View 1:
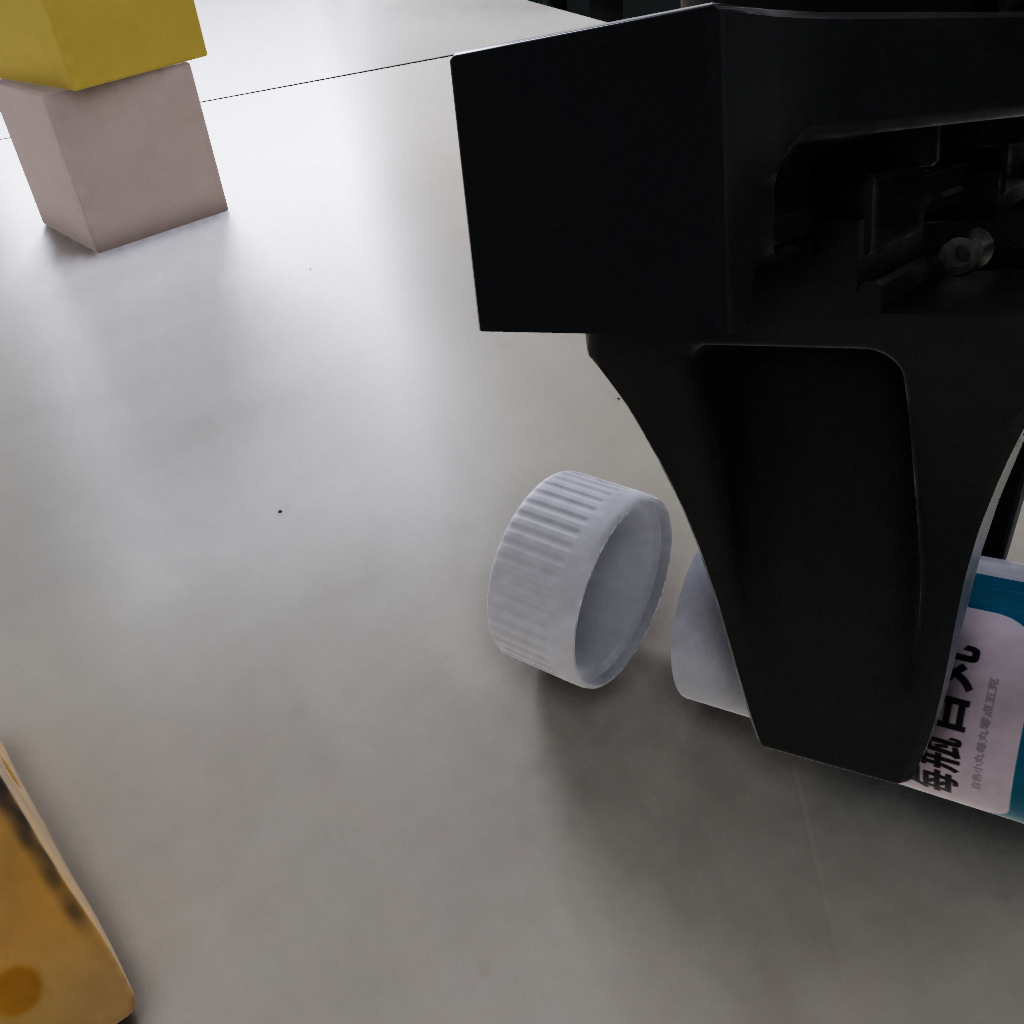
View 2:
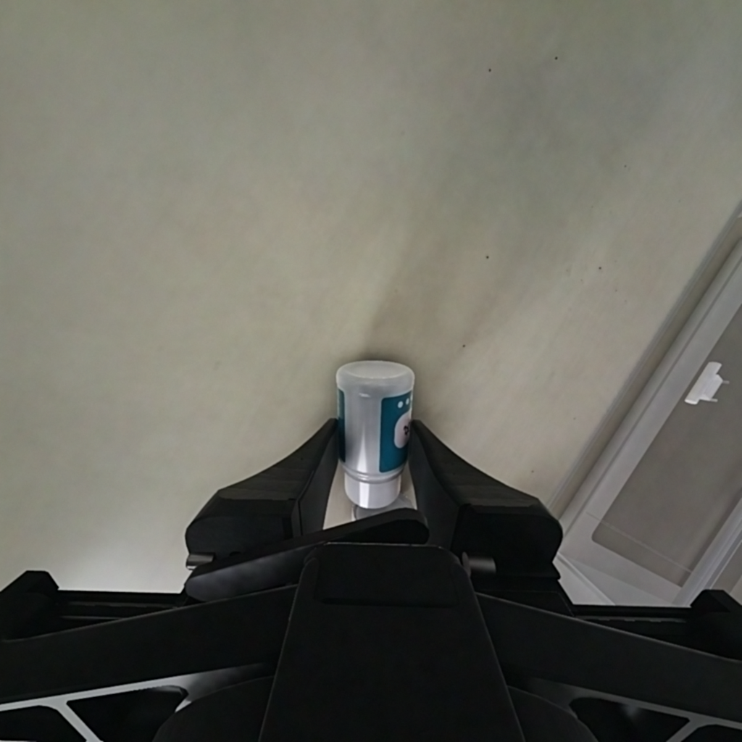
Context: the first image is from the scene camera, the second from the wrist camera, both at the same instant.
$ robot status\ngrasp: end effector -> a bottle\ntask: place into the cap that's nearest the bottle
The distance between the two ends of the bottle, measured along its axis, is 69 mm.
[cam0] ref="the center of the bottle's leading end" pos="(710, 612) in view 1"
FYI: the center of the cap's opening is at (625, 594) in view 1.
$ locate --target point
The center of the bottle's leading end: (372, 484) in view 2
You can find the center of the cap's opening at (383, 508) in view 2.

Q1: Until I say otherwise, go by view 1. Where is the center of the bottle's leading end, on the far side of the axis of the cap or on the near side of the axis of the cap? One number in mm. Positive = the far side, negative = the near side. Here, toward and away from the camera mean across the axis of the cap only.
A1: 7
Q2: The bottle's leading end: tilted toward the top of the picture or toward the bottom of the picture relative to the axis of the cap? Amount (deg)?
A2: 6 degrees down
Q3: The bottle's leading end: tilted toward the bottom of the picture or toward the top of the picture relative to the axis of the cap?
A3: Down
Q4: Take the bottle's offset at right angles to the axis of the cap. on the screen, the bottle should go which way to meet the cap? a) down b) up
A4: a
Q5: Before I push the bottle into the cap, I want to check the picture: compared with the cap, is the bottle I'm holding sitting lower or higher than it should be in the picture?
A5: higher
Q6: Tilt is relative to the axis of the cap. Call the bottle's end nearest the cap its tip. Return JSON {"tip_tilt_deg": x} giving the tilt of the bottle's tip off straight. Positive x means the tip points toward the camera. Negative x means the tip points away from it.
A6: {"tip_tilt_deg": -4}
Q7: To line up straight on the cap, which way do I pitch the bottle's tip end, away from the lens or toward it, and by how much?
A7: Toward the lens, 4°
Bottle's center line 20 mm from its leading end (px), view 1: (824, 640)
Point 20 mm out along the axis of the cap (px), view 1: (732, 633)
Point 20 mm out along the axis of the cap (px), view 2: (384, 476)
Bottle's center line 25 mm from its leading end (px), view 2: (373, 446)
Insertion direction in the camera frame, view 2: [-0.02, 0.99, 0.16]
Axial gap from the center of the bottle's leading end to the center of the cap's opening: 13 mm
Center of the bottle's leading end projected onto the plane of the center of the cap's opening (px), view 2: (372, 505)
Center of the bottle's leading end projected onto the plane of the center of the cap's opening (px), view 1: (642, 587)
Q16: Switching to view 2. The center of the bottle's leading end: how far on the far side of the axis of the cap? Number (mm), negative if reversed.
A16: 1
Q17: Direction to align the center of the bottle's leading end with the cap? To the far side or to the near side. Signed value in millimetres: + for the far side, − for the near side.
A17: -1
